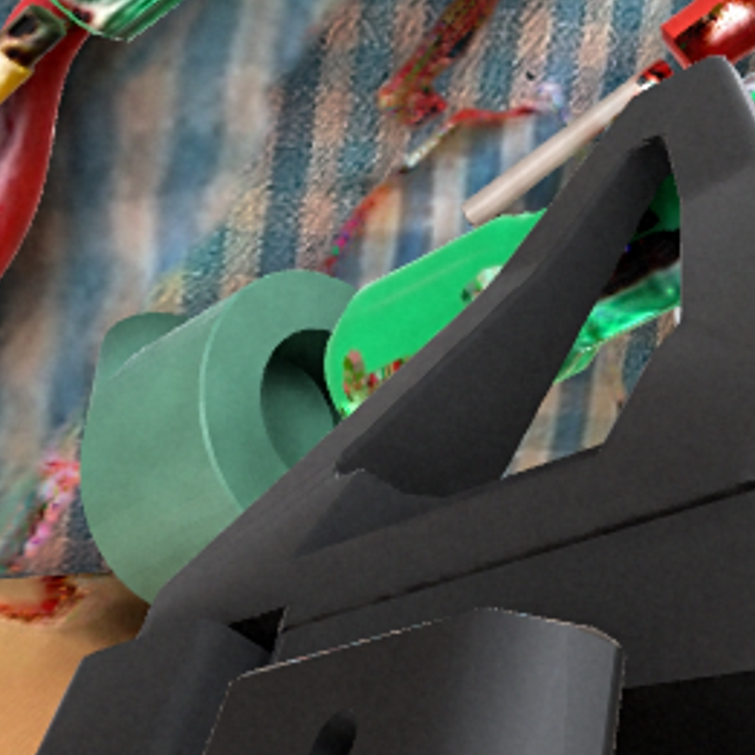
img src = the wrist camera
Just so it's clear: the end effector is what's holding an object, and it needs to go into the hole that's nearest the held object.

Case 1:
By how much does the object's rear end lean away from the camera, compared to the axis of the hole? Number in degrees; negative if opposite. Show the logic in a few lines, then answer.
If it were straight, the object would be seen about 46° from end-on
It's seen about 45° from end-on
Its rear end leans 46 - 45 = 1° towards the camera, so its leading end points away from the camera
Answer: -1

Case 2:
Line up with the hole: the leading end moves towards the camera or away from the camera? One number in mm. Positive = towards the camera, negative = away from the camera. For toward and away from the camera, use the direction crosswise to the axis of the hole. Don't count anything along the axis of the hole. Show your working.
Leading end at (370, 379), hole at (326, 406)
Gap along the axis ≈ 16.1 mm
Pushed straight in, it lands at (299, 416)
Its miss has a component of 28.7 px towards the camera
Scale that way ≈ 5.08 px/mm
Offset = 28.7 / 5.08 = 5.6 mm
Answer: -5.6
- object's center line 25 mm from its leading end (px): (490, 316)
